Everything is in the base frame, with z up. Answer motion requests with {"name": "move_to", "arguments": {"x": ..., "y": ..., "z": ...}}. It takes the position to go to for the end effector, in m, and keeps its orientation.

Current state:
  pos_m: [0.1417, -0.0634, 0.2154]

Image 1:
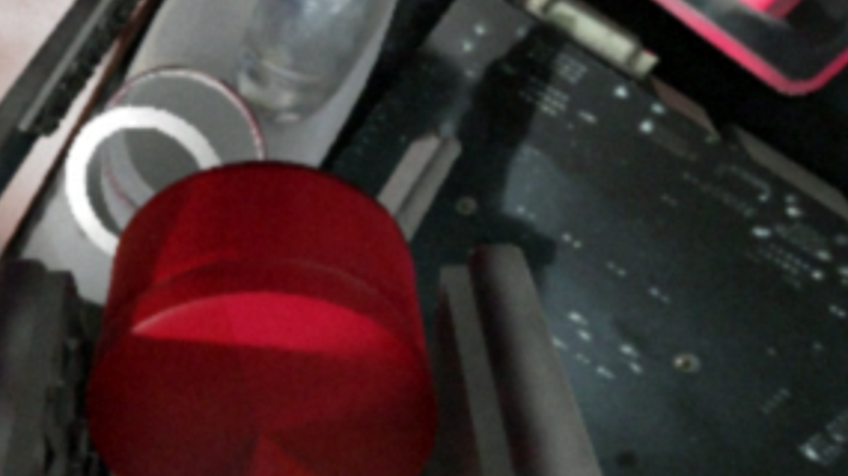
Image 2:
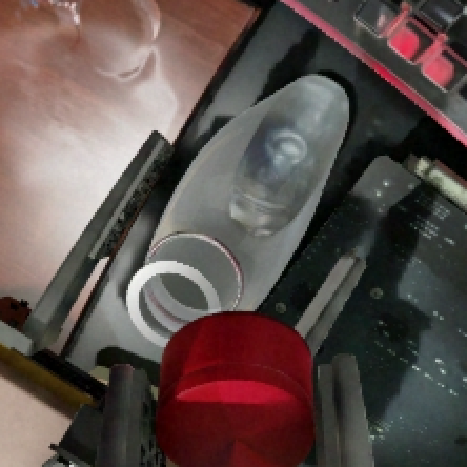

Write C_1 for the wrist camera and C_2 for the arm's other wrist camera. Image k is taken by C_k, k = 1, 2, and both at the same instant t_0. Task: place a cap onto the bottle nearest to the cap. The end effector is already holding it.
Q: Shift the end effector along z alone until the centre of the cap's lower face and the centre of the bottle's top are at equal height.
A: {"name": "move_to", "arguments": {"x": 0.1417, "y": -0.0634, "z": 0.1808}}
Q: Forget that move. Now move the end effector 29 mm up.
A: {"name": "move_to", "arguments": {"x": 0.1417, "y": -0.0634, "z": 0.2444}}
